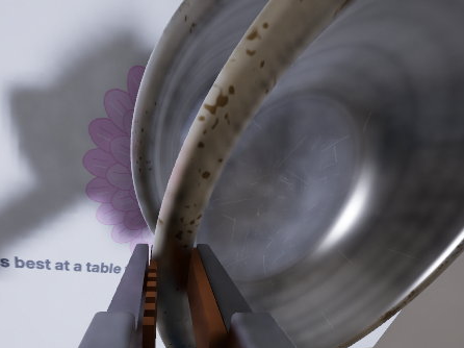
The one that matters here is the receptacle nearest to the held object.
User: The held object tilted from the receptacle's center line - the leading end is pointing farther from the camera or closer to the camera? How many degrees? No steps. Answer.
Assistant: 7 deg closer
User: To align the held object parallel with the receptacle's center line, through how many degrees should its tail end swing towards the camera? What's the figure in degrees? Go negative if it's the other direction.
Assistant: +7
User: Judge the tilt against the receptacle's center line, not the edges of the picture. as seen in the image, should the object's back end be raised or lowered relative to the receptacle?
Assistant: it should be raised.
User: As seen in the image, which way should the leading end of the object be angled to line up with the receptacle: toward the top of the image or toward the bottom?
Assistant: bottom
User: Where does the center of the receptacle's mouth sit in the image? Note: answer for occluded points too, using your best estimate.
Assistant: (281, 159)
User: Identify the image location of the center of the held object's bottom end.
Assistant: (277, 205)
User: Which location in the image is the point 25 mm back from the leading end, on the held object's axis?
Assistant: (313, 221)
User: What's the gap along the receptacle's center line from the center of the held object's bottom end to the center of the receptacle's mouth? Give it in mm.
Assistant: 15.3 mm
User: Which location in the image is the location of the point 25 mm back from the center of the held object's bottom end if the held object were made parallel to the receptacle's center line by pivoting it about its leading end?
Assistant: (309, 218)
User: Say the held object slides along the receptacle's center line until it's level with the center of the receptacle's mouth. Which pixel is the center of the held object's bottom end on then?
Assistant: (262, 199)
